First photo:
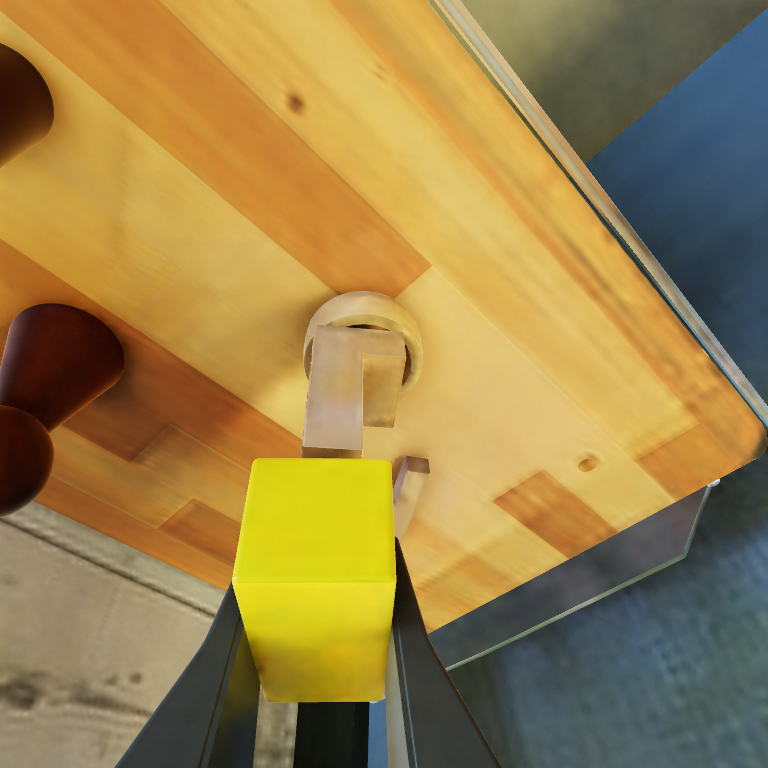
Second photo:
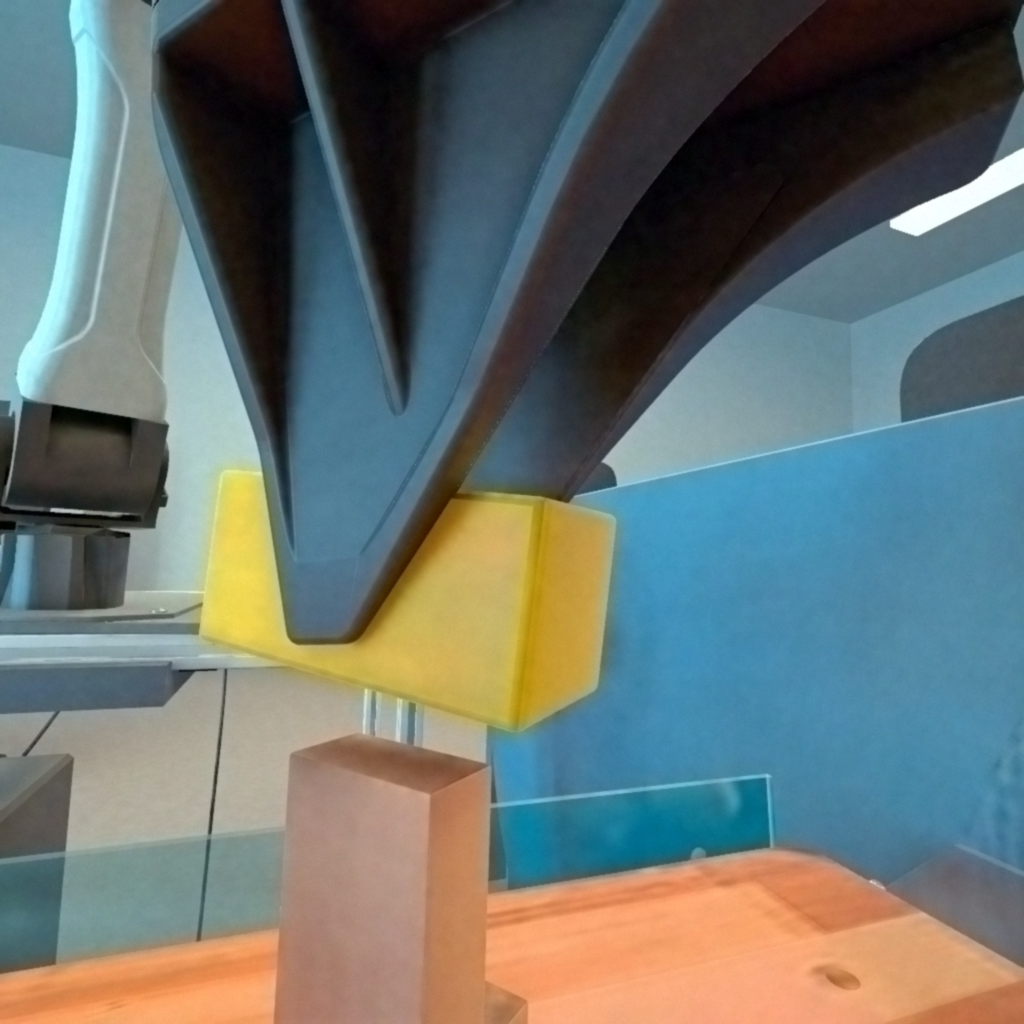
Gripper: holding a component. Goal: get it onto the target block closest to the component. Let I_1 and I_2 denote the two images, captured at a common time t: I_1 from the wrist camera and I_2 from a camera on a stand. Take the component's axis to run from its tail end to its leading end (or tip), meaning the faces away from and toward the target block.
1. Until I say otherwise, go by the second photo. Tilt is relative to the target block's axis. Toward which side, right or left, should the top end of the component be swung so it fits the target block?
left
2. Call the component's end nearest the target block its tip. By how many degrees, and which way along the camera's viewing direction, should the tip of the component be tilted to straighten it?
4.0° toward the camera
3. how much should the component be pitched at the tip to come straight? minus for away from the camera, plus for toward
+4.0°
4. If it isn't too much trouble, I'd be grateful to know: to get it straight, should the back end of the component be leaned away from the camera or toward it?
Away
